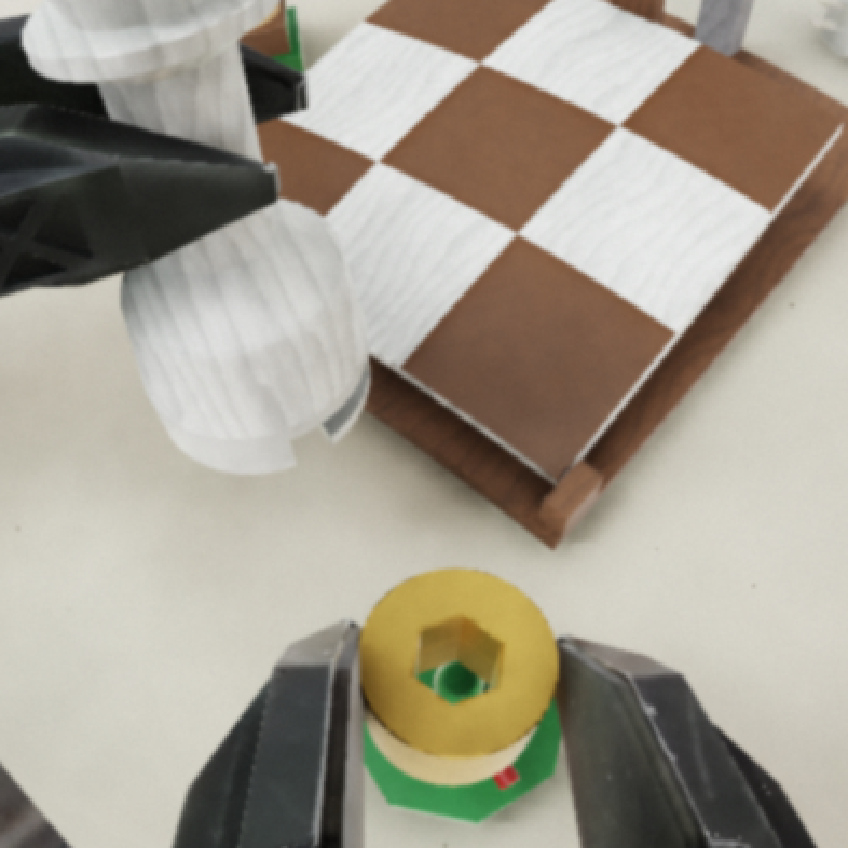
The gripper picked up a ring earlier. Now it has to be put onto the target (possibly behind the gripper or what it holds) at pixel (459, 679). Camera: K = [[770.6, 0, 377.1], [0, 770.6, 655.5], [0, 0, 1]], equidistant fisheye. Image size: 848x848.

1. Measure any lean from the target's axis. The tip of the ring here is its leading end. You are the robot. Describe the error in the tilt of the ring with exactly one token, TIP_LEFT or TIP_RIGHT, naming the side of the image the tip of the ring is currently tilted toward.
TIP_LEFT
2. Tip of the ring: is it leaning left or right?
Left.
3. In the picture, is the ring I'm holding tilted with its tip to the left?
Yes
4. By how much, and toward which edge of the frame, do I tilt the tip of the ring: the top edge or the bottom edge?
7° toward the top edge
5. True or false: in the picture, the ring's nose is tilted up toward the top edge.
False
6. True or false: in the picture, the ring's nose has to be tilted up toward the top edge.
True
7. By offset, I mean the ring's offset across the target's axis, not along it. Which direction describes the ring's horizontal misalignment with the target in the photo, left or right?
Left
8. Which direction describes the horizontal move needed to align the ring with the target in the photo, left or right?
Right
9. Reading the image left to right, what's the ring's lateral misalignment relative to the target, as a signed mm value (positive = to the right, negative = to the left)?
-1.6 mm
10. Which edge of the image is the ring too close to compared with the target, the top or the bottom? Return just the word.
bottom
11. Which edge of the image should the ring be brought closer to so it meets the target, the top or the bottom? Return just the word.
top
